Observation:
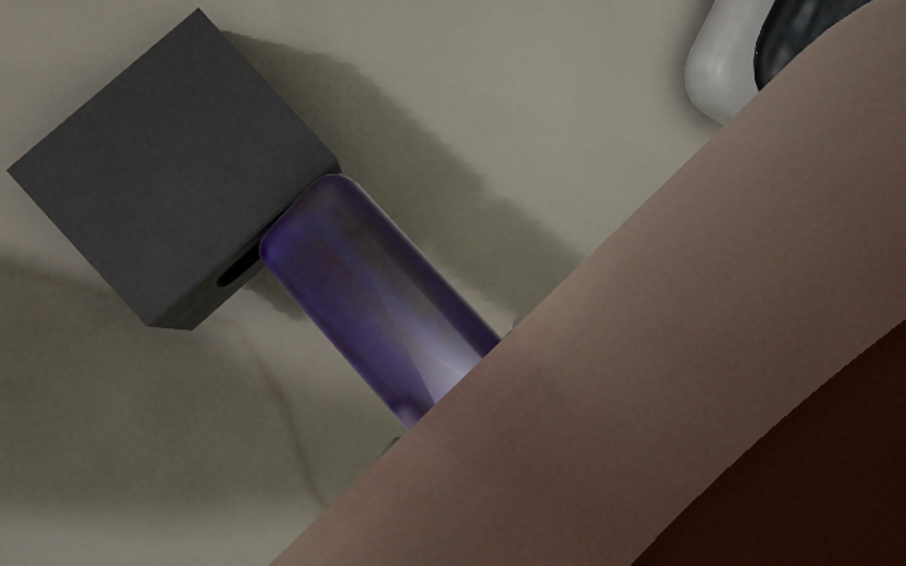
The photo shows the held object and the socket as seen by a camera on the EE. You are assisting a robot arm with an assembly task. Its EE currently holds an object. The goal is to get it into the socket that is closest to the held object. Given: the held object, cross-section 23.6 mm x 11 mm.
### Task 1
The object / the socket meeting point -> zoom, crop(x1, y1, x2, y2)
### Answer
crop(150, 0, 620, 470)
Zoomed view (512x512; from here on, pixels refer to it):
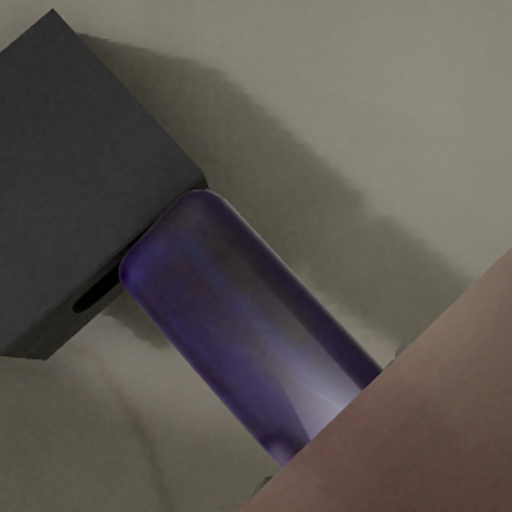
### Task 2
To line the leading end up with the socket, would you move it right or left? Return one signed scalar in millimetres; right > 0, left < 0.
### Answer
-9
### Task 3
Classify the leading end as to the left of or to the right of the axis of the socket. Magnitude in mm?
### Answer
right, 9 mm
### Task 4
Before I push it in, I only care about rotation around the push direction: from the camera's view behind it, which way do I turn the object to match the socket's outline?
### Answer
Clockwise
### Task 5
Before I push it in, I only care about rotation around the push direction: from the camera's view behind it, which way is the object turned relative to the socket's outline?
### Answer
Counterclockwise
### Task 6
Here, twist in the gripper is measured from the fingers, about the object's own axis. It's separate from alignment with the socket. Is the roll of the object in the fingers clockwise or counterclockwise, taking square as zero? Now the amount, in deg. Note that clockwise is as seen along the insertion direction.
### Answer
counterclockwise, 1°
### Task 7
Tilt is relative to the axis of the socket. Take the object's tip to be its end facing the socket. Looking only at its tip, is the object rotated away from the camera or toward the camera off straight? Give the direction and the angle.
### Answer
Away from the camera, 11°
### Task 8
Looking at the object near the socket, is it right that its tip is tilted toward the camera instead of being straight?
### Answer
No
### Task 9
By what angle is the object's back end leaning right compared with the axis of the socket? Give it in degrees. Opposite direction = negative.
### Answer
-1
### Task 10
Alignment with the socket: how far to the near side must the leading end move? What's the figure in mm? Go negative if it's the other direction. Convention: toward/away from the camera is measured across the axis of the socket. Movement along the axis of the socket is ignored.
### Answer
-11
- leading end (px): (159, 226)
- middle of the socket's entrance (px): (126, 266)
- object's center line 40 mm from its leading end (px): (308, 392)
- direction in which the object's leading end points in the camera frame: [-0.66, -0.71, 0.22]
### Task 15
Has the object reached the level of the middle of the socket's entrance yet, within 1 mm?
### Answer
yes
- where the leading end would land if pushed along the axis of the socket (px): (156, 223)
